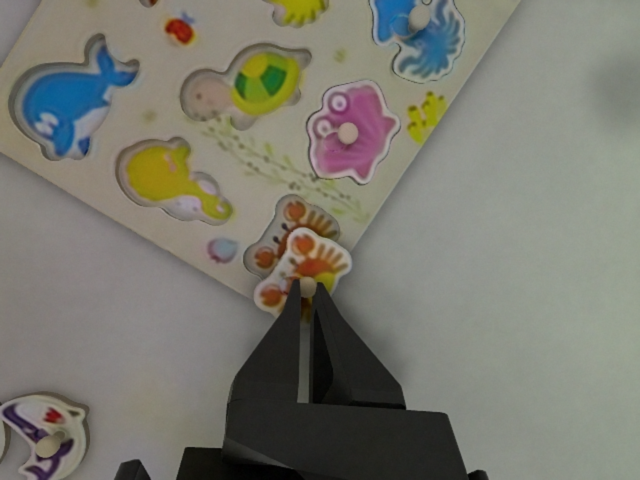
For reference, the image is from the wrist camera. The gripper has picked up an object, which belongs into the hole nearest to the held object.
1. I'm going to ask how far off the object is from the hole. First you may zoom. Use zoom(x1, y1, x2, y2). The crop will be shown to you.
zoom(170, 150, 450, 430)
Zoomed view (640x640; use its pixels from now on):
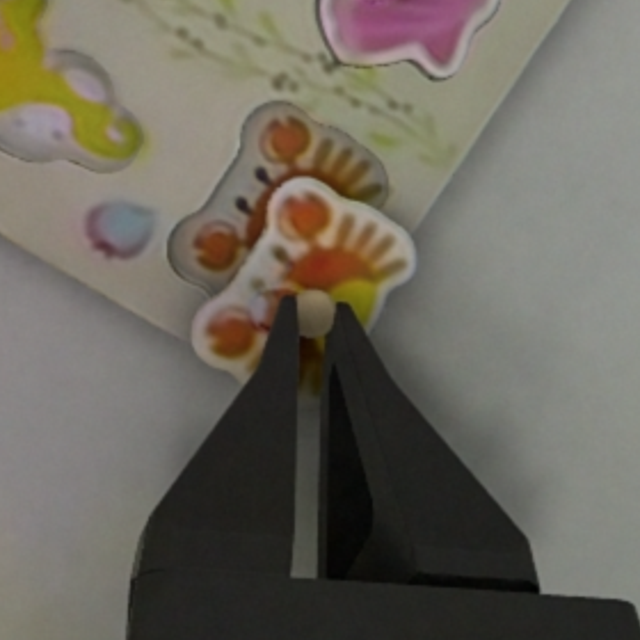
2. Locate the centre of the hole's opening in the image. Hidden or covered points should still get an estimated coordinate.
x=277, y=218
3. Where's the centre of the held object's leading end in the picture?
x=303, y=293
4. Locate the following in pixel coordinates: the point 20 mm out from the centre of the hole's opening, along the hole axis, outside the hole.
x=275, y=227
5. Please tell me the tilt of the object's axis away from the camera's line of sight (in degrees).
16 degrees
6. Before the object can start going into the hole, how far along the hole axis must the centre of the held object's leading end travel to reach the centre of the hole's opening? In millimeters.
Can't tell exactly when looking along the axis: probably 0 to 15 mm. A look from the side would settle it.
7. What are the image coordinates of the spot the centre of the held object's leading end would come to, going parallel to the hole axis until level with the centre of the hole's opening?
x=303, y=287
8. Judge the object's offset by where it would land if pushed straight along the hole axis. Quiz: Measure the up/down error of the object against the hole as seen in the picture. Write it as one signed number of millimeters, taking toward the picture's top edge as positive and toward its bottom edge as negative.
-19.5 mm
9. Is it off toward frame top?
No
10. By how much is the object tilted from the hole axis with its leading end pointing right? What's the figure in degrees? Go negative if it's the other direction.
-5
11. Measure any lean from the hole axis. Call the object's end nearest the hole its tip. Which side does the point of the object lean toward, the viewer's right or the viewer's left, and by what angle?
The viewer's left, 5°
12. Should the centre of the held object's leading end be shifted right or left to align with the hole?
left
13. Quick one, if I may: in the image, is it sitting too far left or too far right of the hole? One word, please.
right
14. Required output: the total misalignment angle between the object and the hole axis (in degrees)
6 degrees
